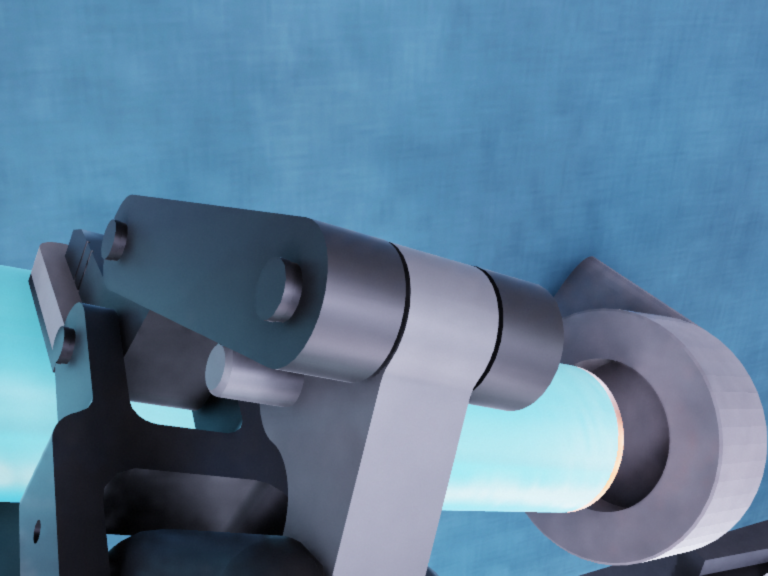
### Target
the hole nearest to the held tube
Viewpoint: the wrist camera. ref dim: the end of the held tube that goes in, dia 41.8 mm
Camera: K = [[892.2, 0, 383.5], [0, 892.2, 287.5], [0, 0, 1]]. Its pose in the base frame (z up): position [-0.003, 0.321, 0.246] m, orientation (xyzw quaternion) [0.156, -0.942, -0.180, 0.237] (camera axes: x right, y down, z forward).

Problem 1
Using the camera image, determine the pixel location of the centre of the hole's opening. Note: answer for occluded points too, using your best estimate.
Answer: (599, 434)
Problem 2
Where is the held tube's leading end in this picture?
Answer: (564, 437)
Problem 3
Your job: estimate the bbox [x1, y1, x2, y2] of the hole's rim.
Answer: [536, 358, 669, 511]
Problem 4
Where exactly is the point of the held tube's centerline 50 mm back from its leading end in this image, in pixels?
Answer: (436, 425)
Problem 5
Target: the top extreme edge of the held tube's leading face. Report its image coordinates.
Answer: (563, 365)
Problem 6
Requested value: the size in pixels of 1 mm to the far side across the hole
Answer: 2.9
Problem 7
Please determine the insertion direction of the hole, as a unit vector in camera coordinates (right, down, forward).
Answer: [0.71, 0.09, 0.70]
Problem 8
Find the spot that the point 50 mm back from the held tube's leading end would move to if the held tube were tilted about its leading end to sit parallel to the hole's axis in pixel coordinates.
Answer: (450, 442)
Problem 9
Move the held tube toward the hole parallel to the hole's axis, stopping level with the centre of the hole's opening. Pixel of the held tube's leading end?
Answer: (598, 436)
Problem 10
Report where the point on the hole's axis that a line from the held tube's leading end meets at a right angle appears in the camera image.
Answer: (564, 435)
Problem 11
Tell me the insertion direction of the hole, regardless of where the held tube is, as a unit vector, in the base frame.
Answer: [-0.97, 0.00, -0.26]
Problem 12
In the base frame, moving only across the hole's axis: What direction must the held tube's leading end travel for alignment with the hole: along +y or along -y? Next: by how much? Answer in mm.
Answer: -y, 1 mm
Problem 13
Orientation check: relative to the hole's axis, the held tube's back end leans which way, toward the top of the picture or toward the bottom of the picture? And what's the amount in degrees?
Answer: Up, 5°
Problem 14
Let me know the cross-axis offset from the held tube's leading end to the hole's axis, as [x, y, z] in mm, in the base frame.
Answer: [0.1, -0.6, -0.2]
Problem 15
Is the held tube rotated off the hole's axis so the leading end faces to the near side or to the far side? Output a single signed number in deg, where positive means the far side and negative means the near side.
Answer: -5
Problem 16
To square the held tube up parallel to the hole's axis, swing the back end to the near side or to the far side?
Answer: Near side
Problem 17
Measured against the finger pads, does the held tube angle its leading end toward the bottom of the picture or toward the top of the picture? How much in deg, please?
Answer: 0°
